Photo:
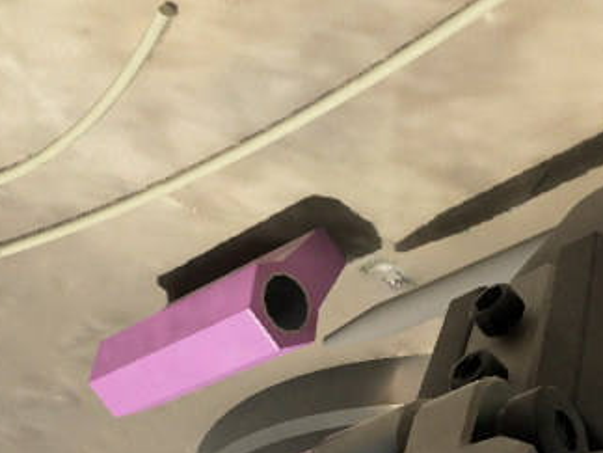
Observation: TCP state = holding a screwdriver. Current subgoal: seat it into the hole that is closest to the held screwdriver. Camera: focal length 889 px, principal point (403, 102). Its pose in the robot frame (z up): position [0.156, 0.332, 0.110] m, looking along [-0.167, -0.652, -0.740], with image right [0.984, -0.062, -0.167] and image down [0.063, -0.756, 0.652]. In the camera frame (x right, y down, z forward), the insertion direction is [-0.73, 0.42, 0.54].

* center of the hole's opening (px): (286, 302)
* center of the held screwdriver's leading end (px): (327, 343)
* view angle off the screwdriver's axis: 45°
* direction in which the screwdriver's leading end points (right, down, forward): [-0.71, 0.43, 0.56]
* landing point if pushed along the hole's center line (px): (323, 344)

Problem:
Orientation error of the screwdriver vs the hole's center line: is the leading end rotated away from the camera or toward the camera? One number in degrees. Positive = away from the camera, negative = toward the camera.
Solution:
2

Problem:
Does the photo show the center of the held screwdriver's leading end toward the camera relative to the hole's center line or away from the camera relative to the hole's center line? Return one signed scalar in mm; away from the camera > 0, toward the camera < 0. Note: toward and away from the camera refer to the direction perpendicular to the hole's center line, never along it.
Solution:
4.9

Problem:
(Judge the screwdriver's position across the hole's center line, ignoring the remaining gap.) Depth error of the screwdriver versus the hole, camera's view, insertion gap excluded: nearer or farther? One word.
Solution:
farther

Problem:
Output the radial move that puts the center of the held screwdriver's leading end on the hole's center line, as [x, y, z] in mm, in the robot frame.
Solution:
[-6.4, 8.1, -2.5]

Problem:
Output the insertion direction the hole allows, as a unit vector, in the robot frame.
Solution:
[-0.78, -0.62, 0.00]

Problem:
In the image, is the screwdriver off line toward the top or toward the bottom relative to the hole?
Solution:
Toward the bottom

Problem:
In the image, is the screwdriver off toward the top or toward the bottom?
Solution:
Bottom

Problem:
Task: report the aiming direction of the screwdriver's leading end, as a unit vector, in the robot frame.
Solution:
[-0.76, -0.65, -0.02]
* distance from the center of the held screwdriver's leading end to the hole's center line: 10.6 mm
